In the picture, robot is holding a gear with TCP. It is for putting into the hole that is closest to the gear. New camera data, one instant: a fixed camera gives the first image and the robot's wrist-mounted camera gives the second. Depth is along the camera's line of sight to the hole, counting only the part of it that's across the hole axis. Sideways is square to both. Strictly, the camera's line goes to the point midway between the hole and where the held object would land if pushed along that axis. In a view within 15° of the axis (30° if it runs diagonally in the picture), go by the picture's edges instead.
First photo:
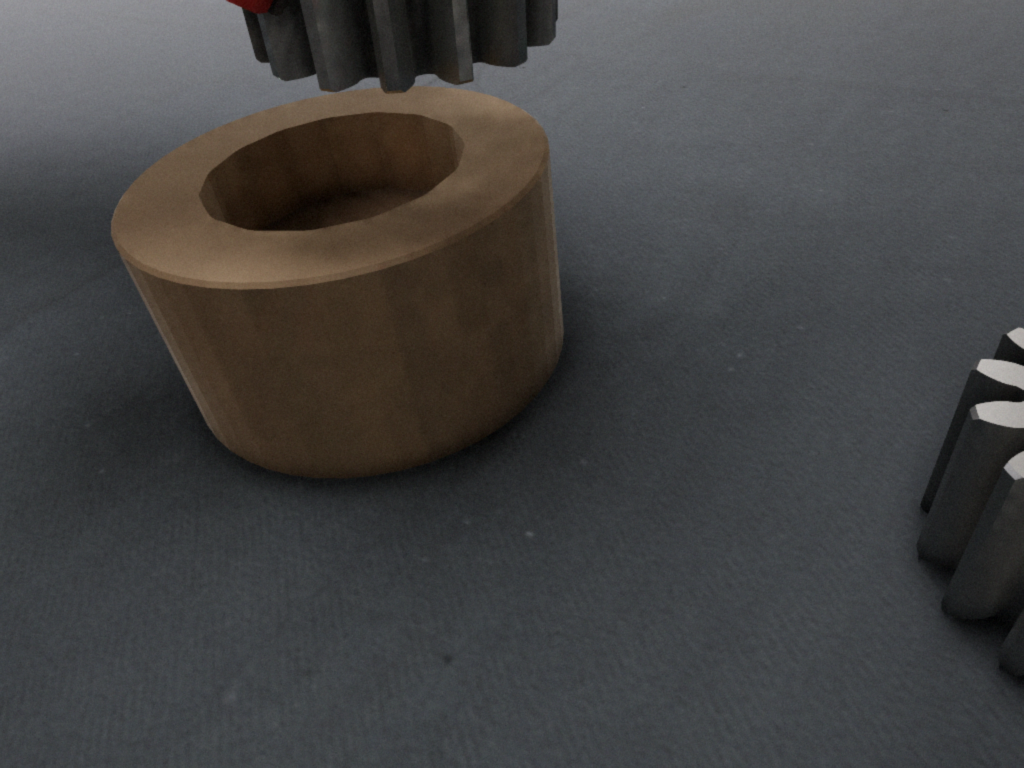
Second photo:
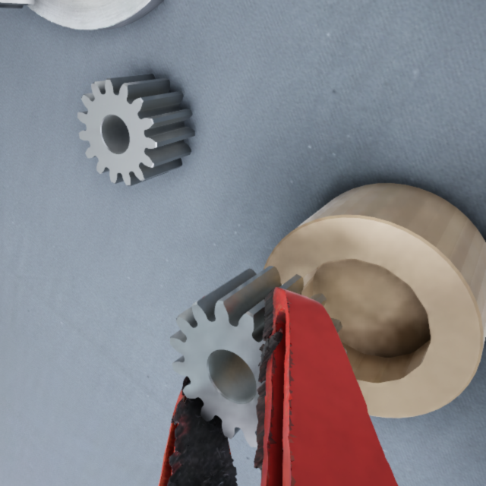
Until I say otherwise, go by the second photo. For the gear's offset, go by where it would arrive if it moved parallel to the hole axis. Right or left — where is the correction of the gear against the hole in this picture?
Right

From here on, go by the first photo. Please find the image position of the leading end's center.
(408, 35)

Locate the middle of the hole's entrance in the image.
(333, 164)

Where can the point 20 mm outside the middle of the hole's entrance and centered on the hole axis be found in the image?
(297, 36)

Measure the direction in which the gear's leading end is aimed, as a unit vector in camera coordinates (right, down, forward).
[0.05, 0.73, 0.68]

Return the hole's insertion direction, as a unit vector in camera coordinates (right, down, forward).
[0.11, 0.75, 0.65]

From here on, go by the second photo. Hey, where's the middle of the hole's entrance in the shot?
(357, 323)

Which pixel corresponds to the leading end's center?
(280, 332)

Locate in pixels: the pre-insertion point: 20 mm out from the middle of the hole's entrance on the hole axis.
(335, 357)

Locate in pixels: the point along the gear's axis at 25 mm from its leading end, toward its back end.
(231, 376)

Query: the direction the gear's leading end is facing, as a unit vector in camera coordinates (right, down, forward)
[0.56, -0.31, 0.77]

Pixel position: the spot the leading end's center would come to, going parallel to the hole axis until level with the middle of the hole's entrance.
(306, 302)

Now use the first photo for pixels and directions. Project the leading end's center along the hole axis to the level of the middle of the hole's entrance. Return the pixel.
(433, 166)

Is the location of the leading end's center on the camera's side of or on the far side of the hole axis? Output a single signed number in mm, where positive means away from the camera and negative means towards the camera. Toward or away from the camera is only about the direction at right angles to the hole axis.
-8.3

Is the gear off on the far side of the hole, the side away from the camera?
No

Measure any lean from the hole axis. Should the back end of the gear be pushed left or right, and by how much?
Left, 3°
